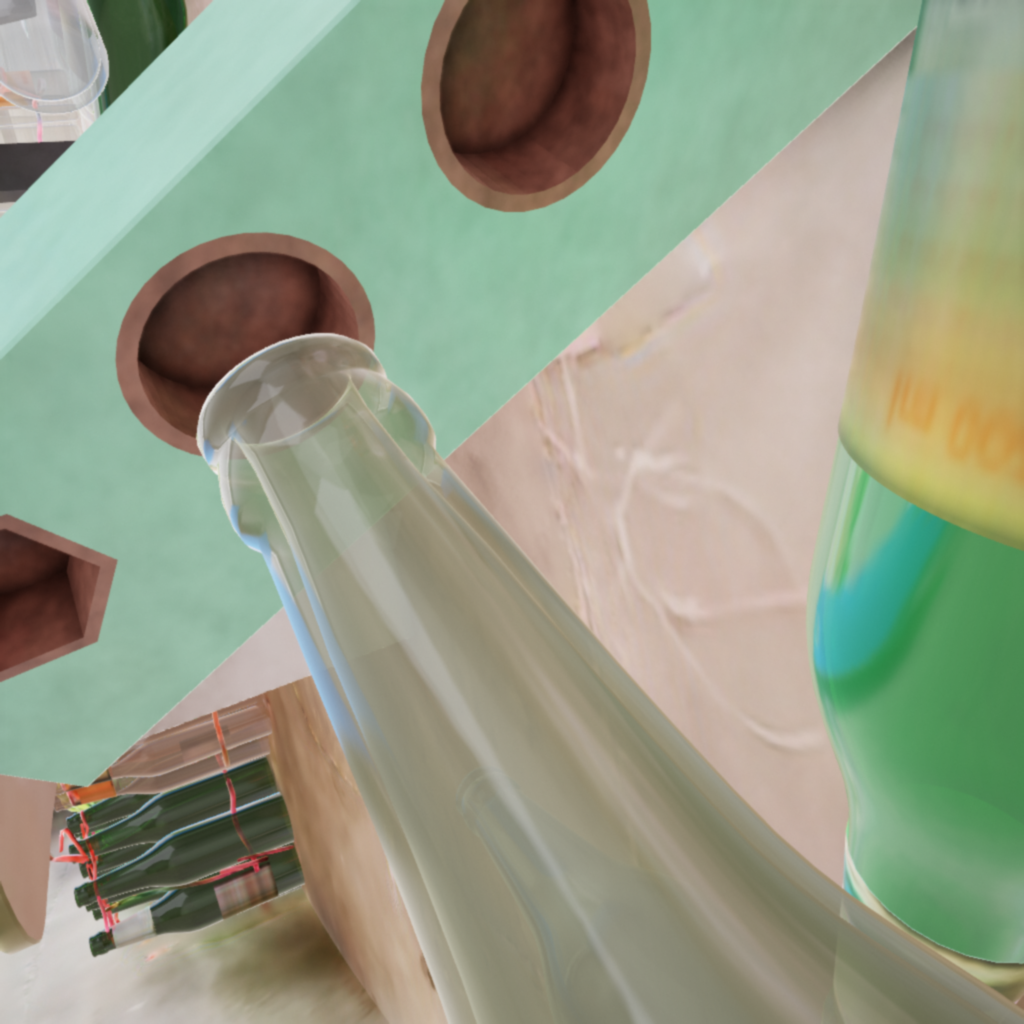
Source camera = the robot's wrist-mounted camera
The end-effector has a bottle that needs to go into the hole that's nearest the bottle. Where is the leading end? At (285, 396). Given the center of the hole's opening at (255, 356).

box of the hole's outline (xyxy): [137, 251, 358, 445]
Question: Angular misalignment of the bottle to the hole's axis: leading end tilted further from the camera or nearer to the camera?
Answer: nearer
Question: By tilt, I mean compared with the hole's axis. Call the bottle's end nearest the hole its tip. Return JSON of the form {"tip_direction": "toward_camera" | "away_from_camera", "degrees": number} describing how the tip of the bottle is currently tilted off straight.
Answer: {"tip_direction": "toward_camera", "degrees": 20}
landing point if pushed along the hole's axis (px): (257, 350)
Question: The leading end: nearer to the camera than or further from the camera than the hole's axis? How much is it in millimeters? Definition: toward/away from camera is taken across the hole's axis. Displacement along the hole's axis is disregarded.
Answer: nearer, 1 mm
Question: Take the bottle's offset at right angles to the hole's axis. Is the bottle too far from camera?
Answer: No
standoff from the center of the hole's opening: 12 mm
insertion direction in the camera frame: [-0.50, -0.63, 0.59]
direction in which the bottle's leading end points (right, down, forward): [-0.55, -0.79, 0.29]
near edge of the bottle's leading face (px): (256, 346)
